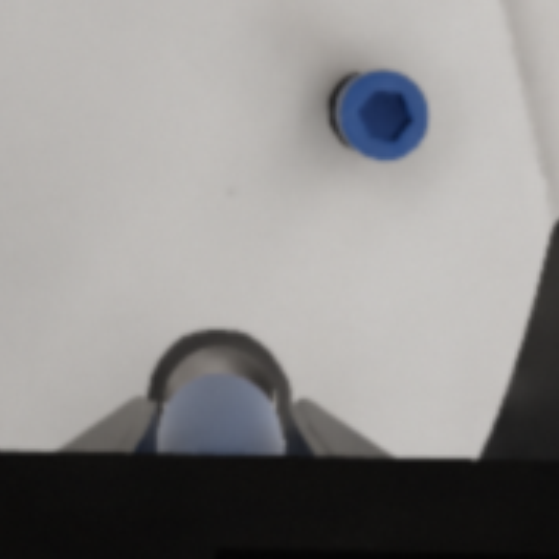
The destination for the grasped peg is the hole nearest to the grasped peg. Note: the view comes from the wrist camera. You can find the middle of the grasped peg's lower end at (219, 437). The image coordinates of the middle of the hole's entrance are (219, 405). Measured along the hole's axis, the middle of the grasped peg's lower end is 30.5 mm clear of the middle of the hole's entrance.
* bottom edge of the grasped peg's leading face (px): (219, 503)
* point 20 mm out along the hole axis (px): (222, 440)
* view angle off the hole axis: 13°
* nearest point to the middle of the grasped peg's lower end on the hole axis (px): (223, 462)
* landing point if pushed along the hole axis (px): (215, 384)
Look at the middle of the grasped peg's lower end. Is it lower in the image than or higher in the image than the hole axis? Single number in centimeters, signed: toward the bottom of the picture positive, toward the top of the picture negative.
-0.30
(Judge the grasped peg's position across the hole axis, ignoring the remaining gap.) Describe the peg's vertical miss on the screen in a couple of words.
Too far up
